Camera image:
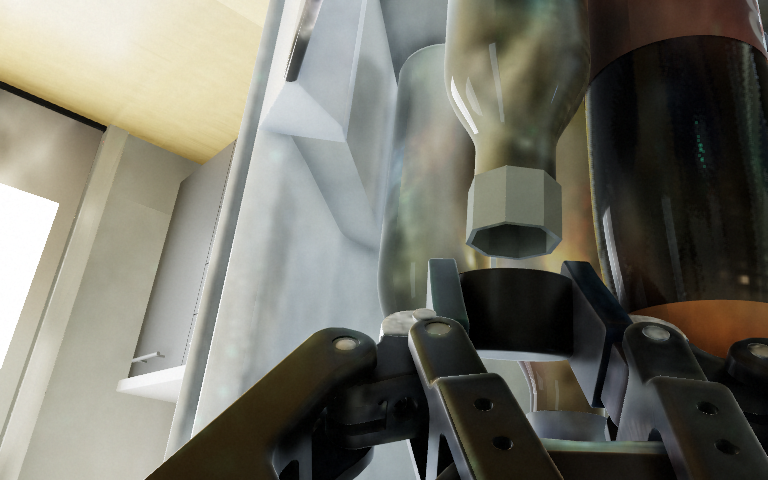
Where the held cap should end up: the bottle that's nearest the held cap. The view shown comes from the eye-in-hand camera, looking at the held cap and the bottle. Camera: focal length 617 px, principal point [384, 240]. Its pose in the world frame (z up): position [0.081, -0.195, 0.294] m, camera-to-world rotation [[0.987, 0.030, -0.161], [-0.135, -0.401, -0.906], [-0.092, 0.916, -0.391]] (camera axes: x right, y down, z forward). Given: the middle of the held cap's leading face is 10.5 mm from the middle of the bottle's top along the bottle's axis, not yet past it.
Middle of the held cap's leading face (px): [512, 279]
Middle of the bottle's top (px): [512, 242]
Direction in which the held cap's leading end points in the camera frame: [0.07, -0.97, 0.24]
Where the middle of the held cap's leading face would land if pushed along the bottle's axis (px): [513, 243]
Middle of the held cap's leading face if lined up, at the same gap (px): [511, 279]
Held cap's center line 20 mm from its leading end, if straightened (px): [511, 354]
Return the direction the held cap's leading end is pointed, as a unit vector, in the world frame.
[0.00, 0.16, -0.99]
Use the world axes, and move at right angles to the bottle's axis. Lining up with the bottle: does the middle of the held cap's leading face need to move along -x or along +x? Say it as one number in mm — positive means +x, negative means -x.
-0.2
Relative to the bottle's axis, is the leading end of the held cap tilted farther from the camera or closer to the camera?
Closer
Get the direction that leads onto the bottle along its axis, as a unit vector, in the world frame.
[0.00, 0.00, -1.00]
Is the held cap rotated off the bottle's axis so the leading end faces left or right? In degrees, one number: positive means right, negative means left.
0
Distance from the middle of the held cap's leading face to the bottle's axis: 0.4 mm
